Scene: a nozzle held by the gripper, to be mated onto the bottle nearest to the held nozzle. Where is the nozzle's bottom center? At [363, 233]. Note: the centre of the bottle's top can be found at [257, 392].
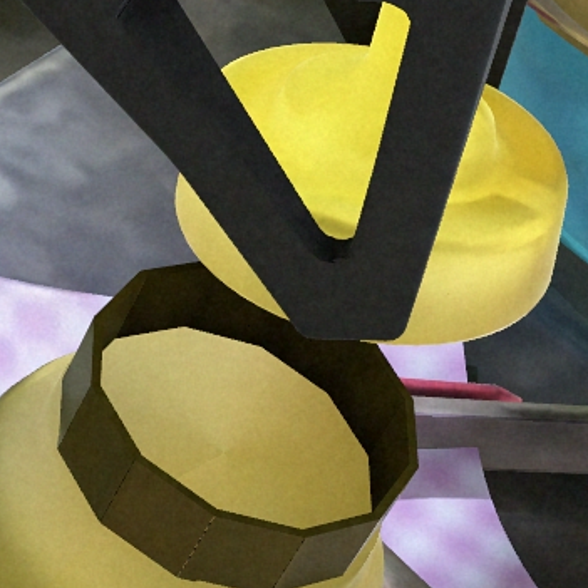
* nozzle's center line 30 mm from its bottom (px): [399, 57]
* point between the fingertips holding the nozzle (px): [400, 224]
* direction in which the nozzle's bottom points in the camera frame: [-0.19, 0.81, 0.56]
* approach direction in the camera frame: [-0.42, 0.66, 0.62]
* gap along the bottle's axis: 12.9 mm
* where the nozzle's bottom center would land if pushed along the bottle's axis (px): [329, 291]
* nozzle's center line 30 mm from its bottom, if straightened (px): [449, 87]
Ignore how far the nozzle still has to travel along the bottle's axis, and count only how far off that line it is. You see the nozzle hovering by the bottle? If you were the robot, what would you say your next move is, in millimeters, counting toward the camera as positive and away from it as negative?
+26.9 mm
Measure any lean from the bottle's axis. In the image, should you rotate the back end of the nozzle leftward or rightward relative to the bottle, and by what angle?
Rightward, 15.7°
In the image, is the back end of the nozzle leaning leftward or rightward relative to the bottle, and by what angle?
Leftward, 15.7°
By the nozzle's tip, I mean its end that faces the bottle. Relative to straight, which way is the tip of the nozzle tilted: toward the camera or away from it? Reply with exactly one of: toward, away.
toward
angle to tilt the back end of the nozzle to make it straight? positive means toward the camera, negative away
+3.8°
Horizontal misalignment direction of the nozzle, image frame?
right
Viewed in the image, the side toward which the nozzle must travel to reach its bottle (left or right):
Left
